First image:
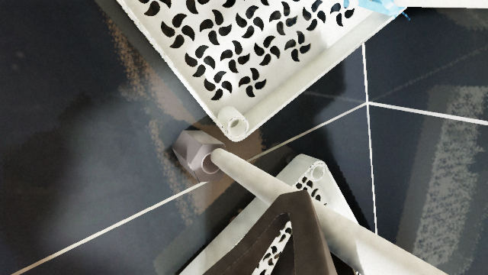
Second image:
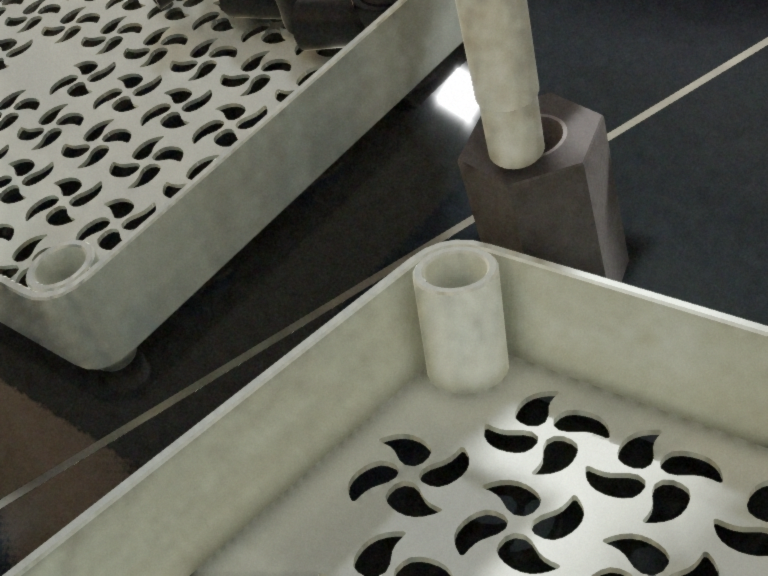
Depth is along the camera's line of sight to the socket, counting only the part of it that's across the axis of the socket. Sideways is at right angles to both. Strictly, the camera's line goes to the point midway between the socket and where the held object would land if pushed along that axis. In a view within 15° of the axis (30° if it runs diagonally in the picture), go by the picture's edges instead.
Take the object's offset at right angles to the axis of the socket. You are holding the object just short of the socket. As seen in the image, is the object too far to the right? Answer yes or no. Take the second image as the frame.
No

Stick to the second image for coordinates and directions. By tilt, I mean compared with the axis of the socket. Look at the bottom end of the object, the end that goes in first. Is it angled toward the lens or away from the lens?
away

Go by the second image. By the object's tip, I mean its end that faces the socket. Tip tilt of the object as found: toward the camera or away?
As found, the tip is tilted 2.5° away from the camera.

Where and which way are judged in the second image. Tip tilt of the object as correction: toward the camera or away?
As correction, the tip should be tilted 2.5° toward the camera.

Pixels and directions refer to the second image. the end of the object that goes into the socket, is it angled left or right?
left

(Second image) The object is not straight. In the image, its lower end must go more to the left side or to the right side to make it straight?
right

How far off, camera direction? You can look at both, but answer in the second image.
6.1 mm too close to the camera.

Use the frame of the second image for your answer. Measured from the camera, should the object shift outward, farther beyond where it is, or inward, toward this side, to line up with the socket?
Outward

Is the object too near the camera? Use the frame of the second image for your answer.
Yes
